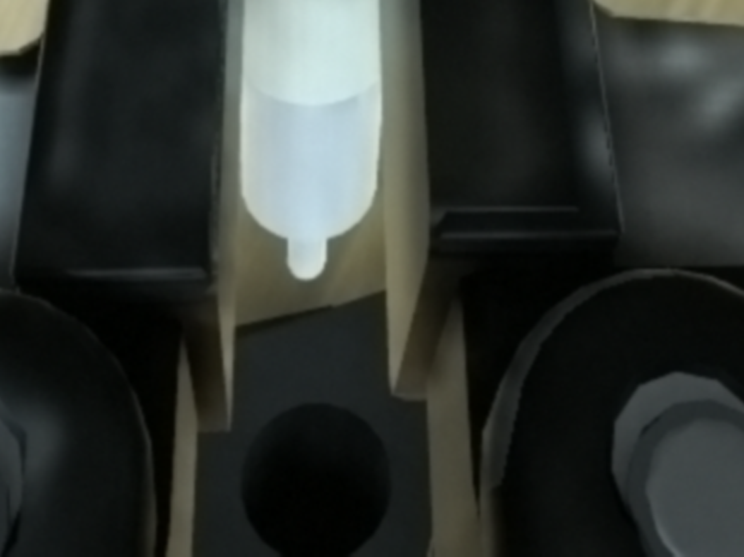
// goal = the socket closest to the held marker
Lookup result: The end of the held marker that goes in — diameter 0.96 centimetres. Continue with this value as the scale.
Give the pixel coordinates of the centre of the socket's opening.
(316, 479)
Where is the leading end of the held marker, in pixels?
(306, 270)
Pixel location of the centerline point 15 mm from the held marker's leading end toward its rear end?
(310, 139)
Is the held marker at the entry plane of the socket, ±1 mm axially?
no
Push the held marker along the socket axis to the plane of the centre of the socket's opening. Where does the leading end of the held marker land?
(297, 447)
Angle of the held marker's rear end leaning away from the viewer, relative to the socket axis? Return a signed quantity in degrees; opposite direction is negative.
1
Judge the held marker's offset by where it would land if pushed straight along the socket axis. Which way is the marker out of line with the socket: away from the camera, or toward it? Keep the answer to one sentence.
It is out of line away from the camera.
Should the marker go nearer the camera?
Yes
